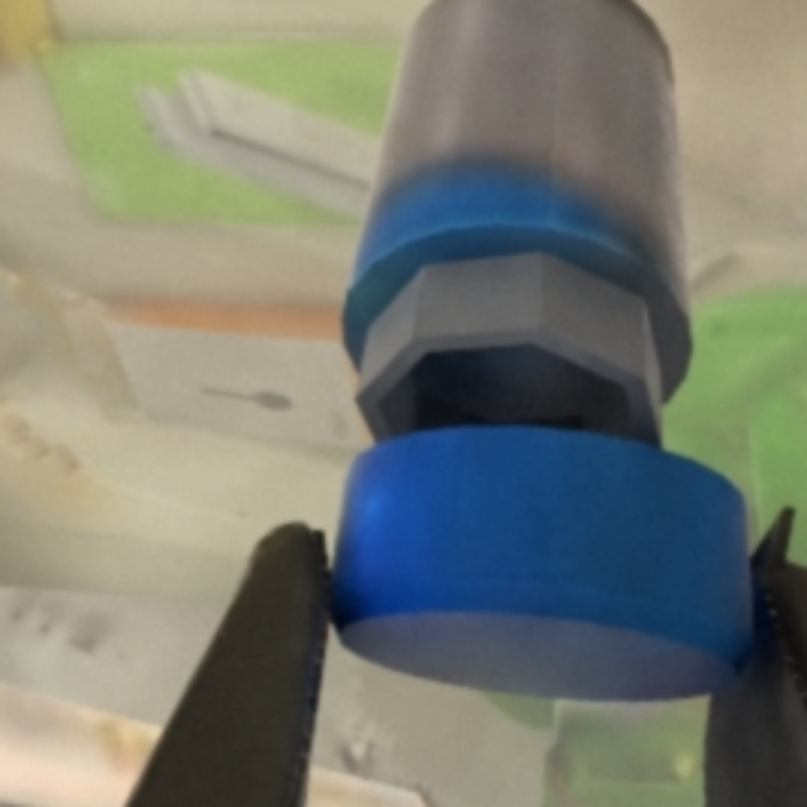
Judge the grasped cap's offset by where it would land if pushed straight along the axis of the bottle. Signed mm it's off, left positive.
-2.6 mm

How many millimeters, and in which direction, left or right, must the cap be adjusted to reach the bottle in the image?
2.6 mm, left

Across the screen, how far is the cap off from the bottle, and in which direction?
2.6 mm to the right

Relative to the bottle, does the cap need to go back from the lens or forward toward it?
Forward toward the lens, 2.4 mm.

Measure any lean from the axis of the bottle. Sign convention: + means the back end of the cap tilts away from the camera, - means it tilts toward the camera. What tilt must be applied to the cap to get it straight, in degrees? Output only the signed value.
-14

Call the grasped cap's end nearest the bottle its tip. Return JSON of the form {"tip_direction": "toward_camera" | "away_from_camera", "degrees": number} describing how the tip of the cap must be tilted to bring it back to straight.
{"tip_direction": "away_from_camera", "degrees": 14}
